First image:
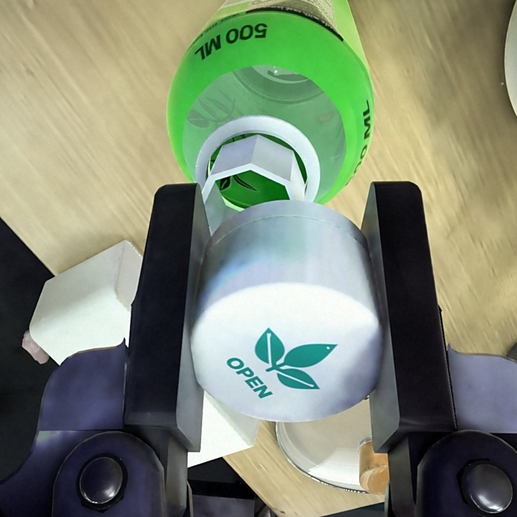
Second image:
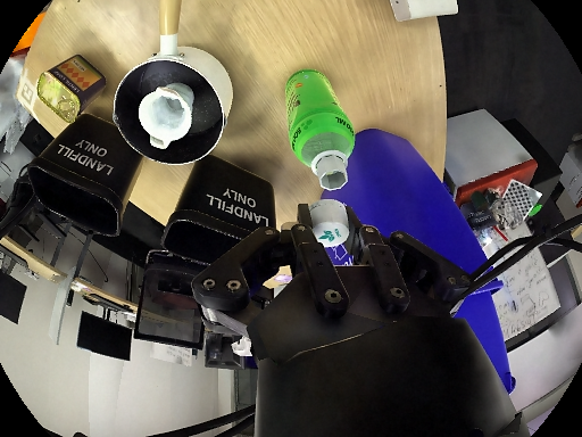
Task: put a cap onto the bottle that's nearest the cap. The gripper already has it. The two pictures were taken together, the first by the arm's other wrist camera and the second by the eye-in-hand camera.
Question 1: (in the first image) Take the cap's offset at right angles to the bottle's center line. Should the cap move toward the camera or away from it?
away
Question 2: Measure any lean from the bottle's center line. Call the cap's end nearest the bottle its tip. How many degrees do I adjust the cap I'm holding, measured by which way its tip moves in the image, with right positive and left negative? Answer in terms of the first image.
4°
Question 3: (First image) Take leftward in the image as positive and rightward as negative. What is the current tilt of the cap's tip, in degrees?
4°
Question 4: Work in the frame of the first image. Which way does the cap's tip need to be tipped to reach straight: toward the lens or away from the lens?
Away from the lens, by 4°.
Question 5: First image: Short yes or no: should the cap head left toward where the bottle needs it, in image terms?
Yes
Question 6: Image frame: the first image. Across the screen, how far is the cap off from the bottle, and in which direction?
9.1 mm to the right
